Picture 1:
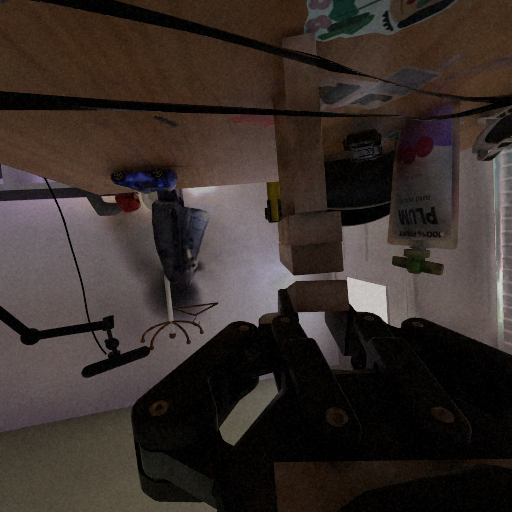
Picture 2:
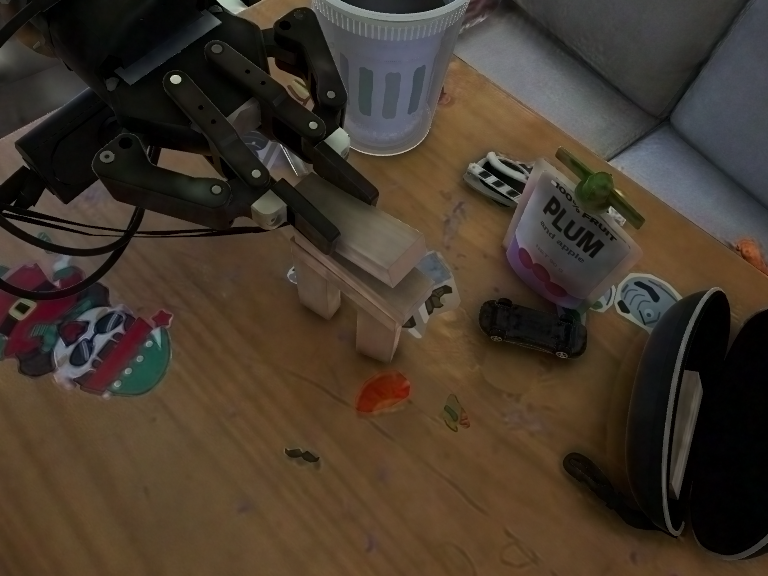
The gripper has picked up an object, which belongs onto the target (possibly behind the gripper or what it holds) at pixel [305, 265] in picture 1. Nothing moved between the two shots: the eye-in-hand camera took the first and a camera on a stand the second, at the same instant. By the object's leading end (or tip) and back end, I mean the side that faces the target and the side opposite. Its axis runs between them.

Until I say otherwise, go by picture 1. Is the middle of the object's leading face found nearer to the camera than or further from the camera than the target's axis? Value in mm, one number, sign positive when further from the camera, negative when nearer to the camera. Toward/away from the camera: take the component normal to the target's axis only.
-6.0
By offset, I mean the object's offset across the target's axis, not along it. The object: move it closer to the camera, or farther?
Farther
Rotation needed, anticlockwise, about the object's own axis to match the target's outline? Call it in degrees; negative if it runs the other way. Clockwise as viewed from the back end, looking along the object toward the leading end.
1
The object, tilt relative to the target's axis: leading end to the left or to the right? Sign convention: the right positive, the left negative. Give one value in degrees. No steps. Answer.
1
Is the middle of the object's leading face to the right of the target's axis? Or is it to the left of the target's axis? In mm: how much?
left, 0.2 mm
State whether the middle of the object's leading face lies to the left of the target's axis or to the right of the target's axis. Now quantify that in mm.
left, 0.2 mm
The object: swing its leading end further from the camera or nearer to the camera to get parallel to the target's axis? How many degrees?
nearer, 16 deg
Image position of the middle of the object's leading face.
(306, 287)
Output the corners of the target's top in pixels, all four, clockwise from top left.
(279, 261), (313, 258), (345, 272), (292, 276)
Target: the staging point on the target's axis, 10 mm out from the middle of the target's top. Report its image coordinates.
(306, 281)
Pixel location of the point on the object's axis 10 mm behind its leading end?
(307, 303)
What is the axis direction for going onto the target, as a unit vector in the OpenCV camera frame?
[-0.09, -0.99, -0.07]
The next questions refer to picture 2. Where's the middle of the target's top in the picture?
(362, 254)
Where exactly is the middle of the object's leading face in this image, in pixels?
(353, 235)
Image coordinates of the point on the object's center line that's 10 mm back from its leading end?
(348, 222)
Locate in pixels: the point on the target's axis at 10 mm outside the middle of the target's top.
(363, 243)
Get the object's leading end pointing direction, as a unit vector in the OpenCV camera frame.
[0.18, 0.56, 0.81]
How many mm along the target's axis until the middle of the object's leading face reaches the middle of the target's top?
12.2 mm
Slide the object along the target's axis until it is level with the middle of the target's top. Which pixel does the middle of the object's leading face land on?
(352, 248)
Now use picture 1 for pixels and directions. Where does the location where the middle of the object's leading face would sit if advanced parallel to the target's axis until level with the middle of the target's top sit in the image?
(304, 267)
